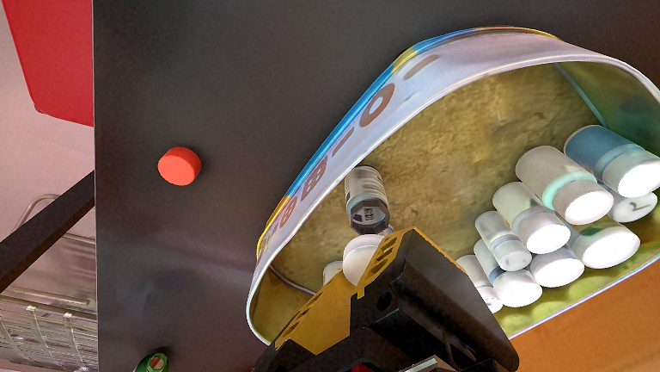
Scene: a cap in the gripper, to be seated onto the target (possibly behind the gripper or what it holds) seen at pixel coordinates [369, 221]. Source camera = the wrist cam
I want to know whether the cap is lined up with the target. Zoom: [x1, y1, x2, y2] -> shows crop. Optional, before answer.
[320, 180, 450, 310]
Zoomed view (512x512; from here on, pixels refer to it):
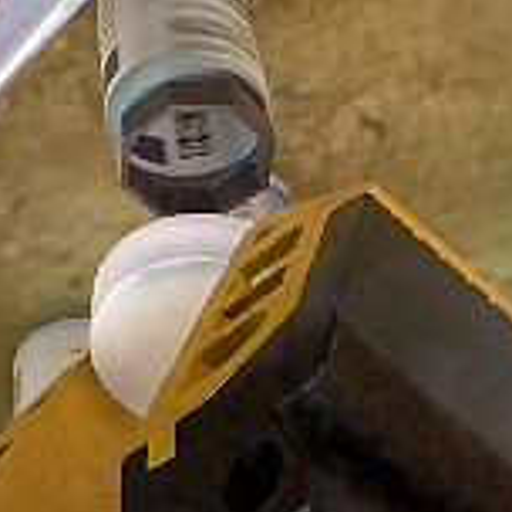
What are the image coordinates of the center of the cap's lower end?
(203, 300)
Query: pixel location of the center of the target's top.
(196, 164)
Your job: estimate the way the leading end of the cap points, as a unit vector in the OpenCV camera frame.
[0.11, -0.47, 0.87]
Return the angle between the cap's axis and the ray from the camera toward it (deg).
42
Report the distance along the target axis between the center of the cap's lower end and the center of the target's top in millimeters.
29.9 mm
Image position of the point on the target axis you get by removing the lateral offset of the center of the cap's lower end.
(219, 299)
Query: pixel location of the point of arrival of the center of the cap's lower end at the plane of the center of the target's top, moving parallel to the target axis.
(183, 164)
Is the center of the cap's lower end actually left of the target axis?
Yes
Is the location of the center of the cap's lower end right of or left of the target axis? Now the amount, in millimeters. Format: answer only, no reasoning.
2.2 mm left
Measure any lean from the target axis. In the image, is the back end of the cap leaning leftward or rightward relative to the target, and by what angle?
Leftward, 5°
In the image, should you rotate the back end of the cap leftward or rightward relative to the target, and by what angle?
Rightward, 5°
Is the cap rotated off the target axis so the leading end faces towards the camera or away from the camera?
Away
